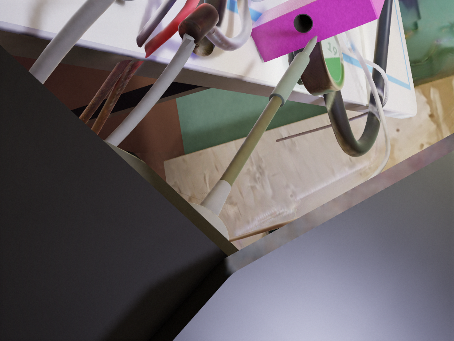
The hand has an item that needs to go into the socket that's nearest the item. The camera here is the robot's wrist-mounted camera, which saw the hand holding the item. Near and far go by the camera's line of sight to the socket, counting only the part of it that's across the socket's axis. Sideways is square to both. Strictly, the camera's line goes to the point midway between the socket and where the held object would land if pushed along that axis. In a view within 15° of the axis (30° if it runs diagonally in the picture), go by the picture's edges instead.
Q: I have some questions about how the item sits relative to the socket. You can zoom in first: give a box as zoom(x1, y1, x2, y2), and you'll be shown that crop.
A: zoom(260, 0, 360, 100)
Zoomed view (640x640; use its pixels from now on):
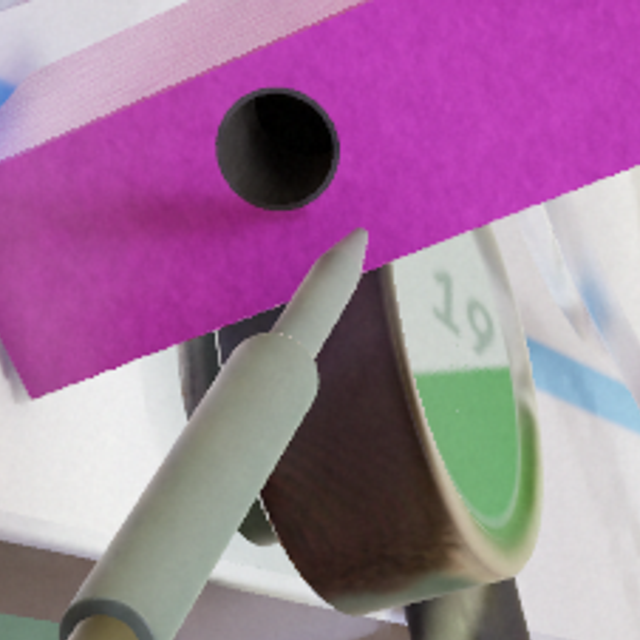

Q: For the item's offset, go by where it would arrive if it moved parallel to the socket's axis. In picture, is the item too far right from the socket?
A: Yes

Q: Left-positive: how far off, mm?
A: -9.8 mm

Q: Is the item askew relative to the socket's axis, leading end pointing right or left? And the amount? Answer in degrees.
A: 1 degree right

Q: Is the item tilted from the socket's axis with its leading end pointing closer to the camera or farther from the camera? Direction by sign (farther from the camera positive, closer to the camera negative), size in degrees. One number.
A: -3

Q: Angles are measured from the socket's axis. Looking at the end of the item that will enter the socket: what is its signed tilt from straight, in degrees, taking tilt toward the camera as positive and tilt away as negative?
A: 3°

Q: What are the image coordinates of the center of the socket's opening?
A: x=277, y=149

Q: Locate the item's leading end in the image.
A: x=360, y=234

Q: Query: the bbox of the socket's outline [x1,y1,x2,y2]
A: [221, 93, 333, 204]

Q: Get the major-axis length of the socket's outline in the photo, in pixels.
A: 114

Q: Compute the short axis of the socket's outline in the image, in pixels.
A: 109

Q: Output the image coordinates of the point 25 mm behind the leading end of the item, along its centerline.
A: x=280, y=364

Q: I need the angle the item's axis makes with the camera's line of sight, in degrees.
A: 27

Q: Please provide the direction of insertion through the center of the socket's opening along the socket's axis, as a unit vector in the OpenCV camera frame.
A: [0.34, -0.58, 0.74]

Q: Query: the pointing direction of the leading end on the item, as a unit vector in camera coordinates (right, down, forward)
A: [0.38, -0.60, 0.70]

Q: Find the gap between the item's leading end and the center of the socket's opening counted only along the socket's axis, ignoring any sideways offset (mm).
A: 6.3

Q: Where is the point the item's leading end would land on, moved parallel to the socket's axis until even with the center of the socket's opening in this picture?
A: x=375, y=207
